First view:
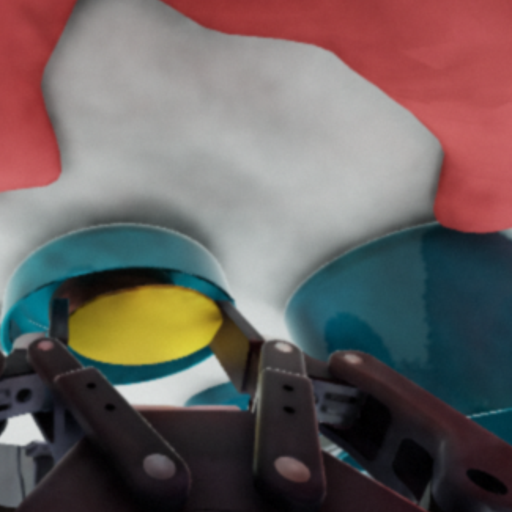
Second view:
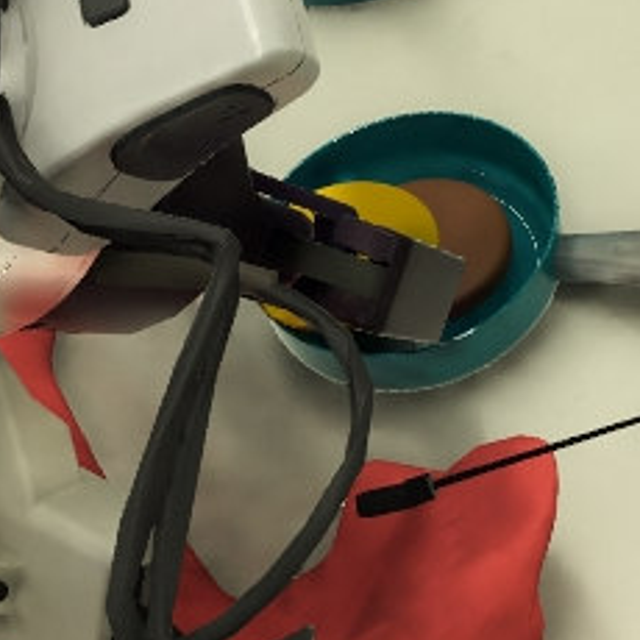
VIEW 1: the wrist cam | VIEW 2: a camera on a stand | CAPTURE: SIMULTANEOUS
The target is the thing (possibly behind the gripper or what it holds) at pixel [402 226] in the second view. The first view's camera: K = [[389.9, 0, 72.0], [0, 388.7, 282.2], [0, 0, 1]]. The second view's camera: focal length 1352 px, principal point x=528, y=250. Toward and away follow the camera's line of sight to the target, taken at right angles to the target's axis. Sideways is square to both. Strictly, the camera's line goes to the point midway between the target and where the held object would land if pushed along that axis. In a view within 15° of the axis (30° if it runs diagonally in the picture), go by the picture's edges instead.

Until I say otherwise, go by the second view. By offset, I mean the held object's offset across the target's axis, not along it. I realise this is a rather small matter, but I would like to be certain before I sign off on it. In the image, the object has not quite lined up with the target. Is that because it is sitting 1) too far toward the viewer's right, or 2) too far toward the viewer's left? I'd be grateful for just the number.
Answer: 2
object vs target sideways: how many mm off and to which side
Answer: 22.7 mm, left
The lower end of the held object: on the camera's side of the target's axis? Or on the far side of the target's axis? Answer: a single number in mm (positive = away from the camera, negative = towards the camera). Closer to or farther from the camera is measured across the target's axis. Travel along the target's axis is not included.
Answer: -10.9
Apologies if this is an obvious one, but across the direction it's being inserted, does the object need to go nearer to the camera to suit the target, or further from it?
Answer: further
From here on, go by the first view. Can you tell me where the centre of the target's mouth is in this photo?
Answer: x=116, y=339
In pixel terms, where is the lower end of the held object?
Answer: x=140, y=328
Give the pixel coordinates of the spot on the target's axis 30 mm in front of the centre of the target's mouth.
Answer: x=123, y=399
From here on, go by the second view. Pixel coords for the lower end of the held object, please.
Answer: x=344, y=256
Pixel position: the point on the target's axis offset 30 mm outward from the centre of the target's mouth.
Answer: x=381, y=169
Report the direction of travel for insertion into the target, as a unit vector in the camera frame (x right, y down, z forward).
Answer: [0.17, 0.63, 0.76]
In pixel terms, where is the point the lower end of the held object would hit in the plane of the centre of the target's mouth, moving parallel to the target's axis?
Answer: x=350, y=271
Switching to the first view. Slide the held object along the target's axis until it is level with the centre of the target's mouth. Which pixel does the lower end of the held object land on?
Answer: x=137, y=312
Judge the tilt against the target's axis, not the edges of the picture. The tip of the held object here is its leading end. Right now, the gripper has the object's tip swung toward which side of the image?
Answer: Right
